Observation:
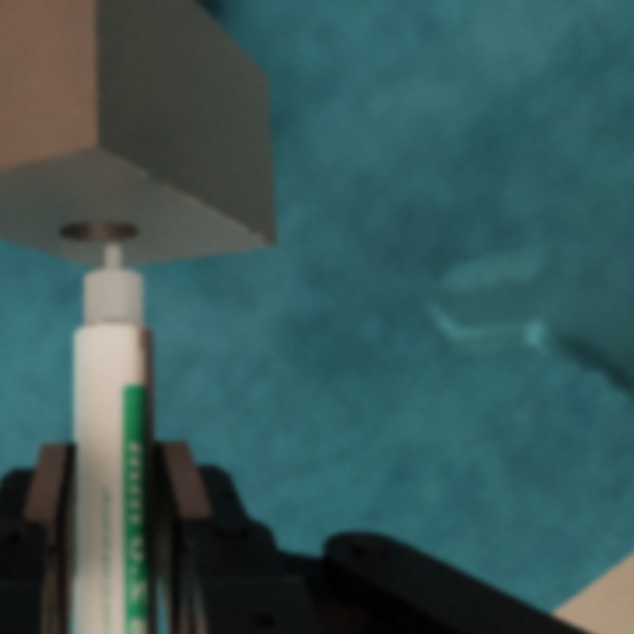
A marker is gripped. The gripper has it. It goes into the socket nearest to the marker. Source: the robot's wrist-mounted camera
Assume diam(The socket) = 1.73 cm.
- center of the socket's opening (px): x=99, y=232
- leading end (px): x=112, y=243
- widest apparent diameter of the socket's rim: 80 px
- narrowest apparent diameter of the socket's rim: 20 px
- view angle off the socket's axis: 76°
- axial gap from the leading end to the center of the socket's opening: 0.32 cm
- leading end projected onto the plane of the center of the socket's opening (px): x=112, y=229

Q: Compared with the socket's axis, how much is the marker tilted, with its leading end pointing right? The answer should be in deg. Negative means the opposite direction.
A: 0

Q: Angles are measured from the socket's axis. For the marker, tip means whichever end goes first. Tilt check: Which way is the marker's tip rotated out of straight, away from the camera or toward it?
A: The tip is rotated 5° away from the camera.

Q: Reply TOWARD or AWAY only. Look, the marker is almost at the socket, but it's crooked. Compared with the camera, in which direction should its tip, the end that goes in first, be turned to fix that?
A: TOWARD

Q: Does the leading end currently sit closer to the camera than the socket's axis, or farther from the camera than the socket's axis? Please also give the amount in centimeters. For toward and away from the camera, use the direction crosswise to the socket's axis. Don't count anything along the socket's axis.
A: Unclear from this view: probably between 0.40 cm closer and 0.90 cm farther. A closer look or another angle would help.
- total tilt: 5°
